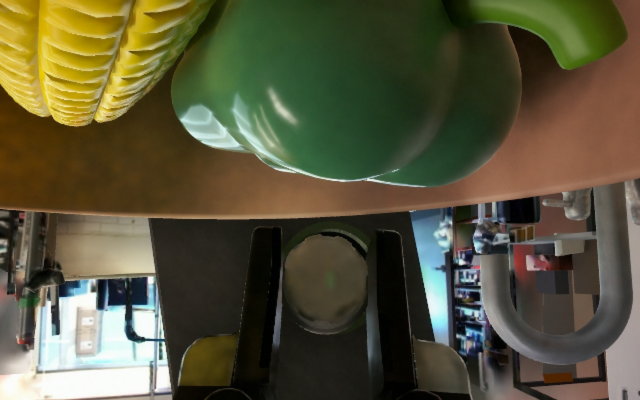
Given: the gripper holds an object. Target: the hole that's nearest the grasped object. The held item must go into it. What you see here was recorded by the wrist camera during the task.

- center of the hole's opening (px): (331, 277)
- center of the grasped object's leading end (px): (324, 285)
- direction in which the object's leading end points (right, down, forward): [0.01, 0.22, 0.97]
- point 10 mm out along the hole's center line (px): (332, 278)
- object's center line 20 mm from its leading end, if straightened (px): (325, 290)
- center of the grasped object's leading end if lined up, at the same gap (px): (332, 278)
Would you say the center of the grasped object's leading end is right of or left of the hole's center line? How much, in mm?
left, 2.1 mm
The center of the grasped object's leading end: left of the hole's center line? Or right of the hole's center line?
left
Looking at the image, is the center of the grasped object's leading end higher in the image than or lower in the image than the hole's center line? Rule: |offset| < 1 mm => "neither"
lower
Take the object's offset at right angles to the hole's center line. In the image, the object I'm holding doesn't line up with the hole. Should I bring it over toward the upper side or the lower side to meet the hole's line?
upper
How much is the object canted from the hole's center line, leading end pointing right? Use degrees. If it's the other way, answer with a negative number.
1
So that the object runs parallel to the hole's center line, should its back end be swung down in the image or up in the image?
down
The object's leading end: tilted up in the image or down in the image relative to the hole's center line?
down
